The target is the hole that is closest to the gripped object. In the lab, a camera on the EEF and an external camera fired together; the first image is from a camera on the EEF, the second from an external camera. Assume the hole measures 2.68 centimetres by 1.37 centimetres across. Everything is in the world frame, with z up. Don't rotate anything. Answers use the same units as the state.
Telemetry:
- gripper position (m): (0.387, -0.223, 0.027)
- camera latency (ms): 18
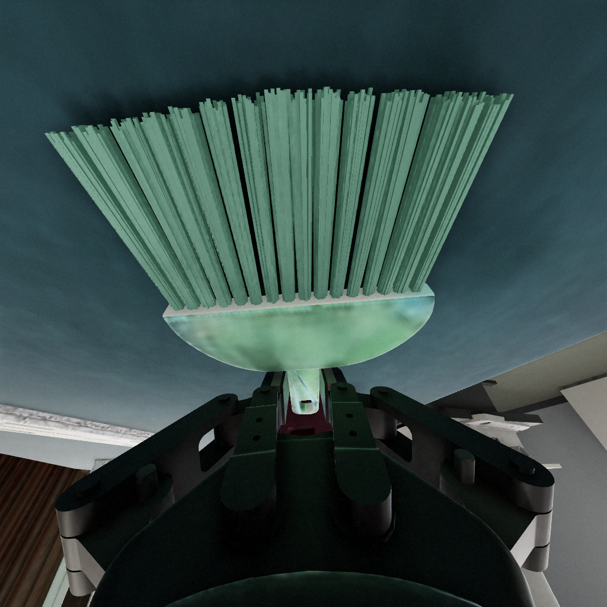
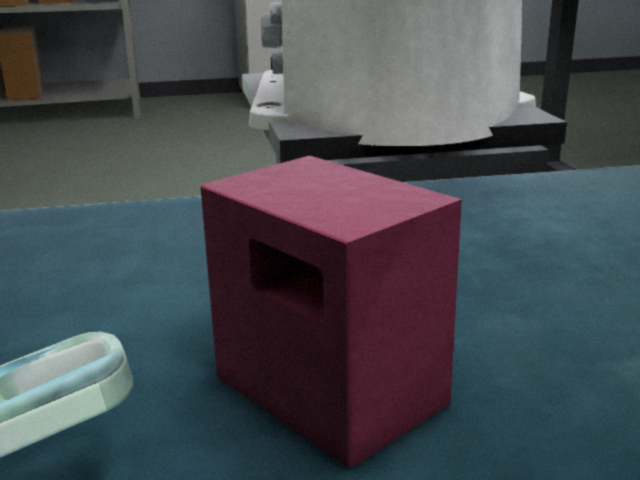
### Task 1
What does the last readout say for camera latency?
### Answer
18 ms
